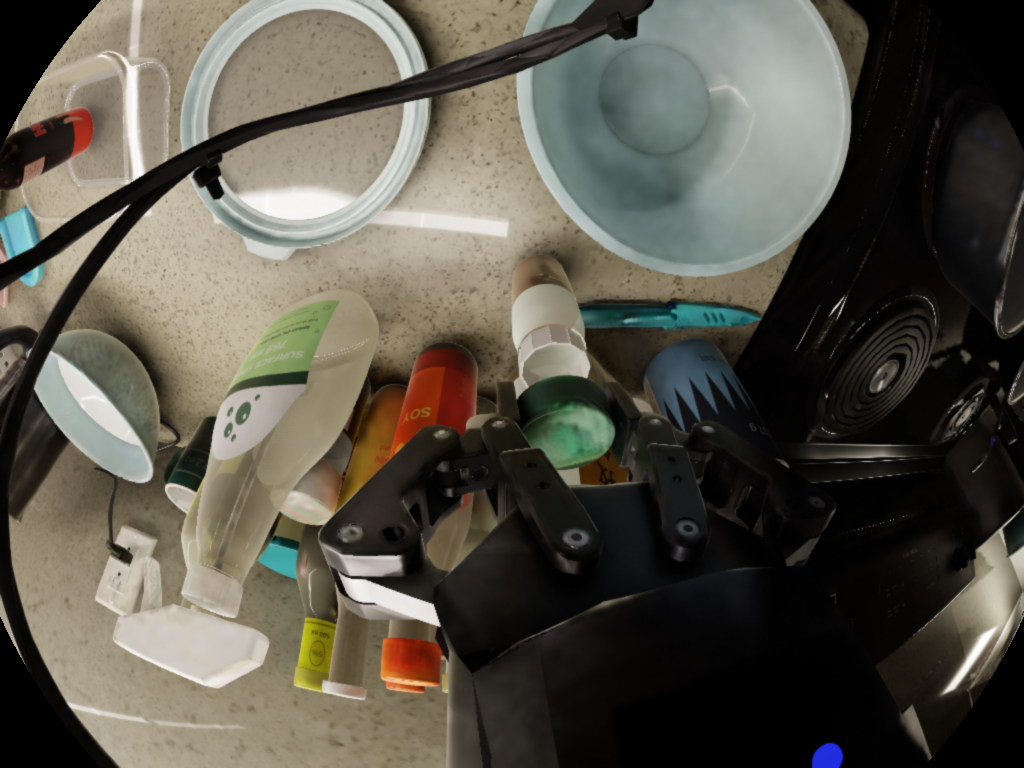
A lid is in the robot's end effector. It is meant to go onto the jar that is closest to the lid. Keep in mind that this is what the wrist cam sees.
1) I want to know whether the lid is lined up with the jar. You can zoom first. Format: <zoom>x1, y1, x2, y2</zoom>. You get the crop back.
<zoom>450, 300, 640, 490</zoom>
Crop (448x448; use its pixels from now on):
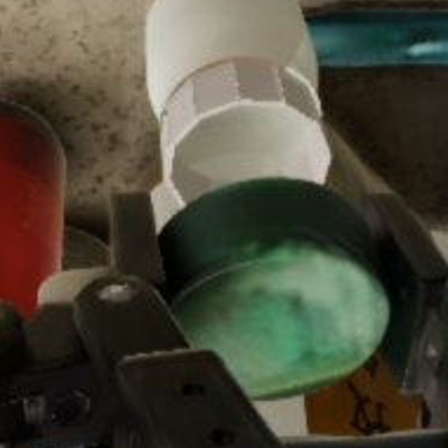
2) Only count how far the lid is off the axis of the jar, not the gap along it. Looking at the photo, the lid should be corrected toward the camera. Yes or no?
No
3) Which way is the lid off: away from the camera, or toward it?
toward
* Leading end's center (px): (260, 261)
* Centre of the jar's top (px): (247, 167)
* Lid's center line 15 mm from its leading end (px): (271, 325)
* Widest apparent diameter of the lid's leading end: 227 px
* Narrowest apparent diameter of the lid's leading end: 155 px
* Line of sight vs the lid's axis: 48°
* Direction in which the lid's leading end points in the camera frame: [-0.04, -0.68, 0.73]
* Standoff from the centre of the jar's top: 34.2 mm
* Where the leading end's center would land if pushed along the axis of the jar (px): (241, 143)
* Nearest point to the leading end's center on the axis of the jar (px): (267, 286)
